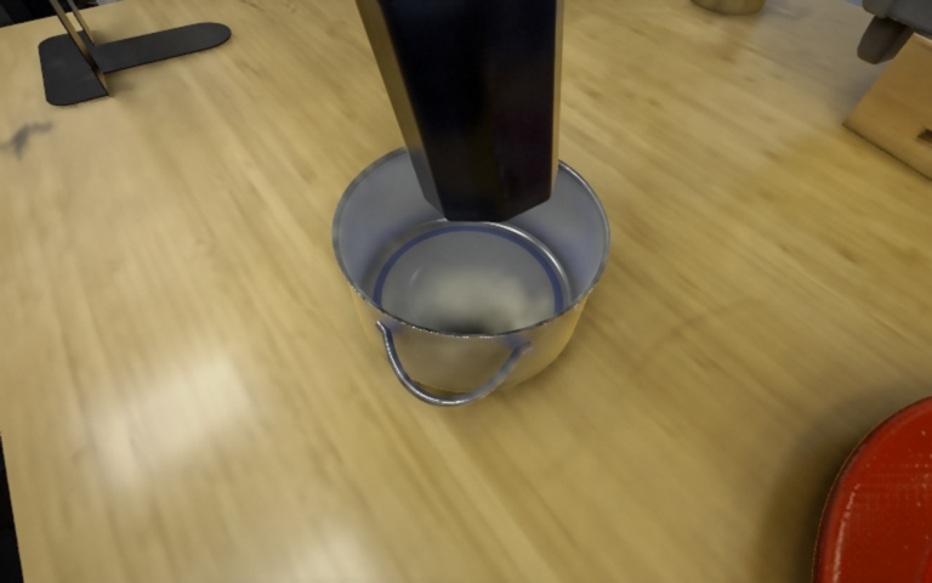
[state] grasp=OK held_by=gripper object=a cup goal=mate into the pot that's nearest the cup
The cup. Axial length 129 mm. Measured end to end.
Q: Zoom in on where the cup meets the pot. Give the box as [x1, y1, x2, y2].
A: [170, 0, 720, 550]
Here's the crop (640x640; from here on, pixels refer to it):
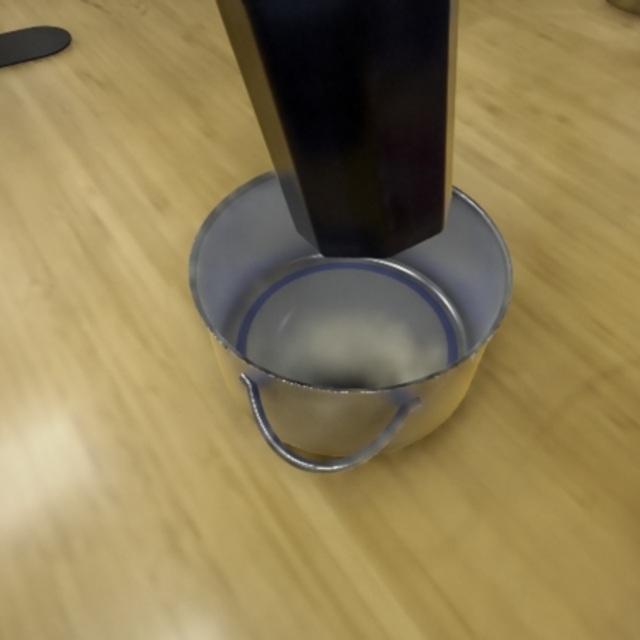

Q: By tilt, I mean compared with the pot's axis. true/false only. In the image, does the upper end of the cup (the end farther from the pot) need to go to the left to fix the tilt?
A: false

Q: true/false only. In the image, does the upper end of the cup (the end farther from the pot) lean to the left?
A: true

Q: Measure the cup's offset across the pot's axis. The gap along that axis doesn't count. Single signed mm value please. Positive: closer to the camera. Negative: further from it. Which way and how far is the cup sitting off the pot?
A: -7.8

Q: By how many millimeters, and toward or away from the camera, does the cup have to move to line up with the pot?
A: 7.8 mm toward the camera.

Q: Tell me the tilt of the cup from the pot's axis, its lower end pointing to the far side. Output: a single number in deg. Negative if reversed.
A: -10

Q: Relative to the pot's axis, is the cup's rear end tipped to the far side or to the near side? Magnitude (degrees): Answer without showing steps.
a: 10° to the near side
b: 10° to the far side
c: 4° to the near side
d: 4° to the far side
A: b
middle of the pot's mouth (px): (351, 253)
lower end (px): (373, 216)
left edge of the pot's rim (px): (196, 244)
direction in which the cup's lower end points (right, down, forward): [0.17, 0.72, 0.68]
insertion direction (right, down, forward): [-0.02, 0.59, 0.81]
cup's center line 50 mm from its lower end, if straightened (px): (385, 76)
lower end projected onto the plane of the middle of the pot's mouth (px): (371, 239)
